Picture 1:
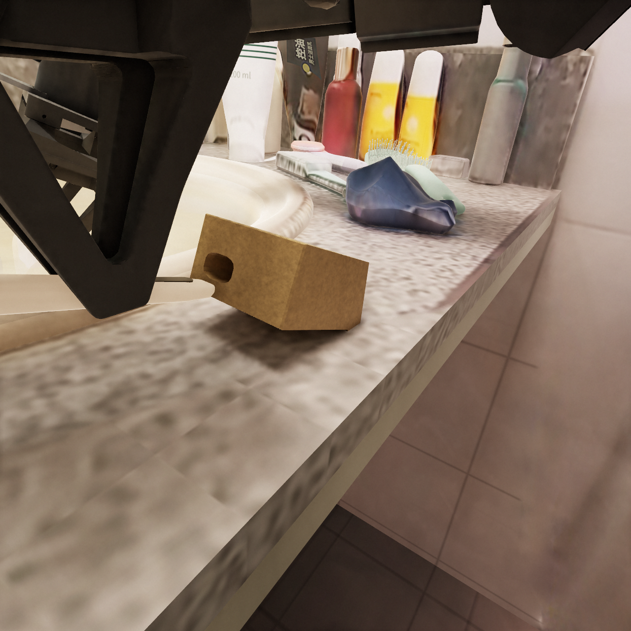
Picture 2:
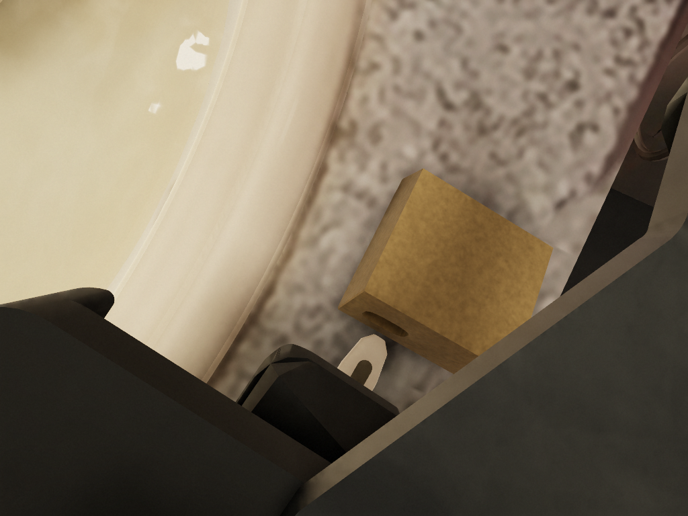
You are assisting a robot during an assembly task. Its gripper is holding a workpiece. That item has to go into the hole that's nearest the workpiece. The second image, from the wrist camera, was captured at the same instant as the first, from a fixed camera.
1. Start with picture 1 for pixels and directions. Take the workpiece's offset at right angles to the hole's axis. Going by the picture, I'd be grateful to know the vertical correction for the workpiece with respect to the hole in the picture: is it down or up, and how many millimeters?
Up, 7 mm
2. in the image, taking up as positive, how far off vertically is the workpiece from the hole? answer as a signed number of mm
-7 mm
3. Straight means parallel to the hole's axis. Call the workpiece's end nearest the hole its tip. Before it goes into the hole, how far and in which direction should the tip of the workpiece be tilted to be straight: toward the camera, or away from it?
6° away from the camera
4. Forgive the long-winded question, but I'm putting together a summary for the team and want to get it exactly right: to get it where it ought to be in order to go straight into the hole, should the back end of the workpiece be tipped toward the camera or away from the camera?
Toward
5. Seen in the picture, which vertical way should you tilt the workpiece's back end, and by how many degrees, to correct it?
Up, 7°
